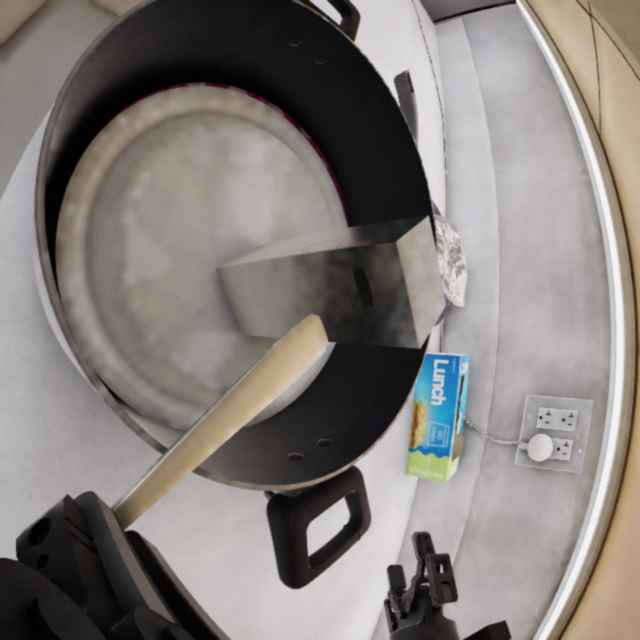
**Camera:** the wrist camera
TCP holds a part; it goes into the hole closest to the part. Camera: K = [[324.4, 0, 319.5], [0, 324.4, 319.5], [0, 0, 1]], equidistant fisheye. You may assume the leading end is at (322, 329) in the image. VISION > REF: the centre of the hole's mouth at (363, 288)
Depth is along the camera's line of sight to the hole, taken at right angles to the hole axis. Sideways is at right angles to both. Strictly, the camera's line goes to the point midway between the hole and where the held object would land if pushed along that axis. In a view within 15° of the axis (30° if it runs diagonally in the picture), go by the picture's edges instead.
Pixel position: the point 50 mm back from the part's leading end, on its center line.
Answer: (211, 434)
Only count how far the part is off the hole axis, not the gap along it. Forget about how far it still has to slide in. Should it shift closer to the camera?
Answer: Yes
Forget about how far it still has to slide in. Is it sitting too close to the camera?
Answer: No
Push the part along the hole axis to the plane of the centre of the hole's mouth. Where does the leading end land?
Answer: (356, 297)
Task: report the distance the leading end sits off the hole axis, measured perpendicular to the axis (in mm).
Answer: 5.7 mm
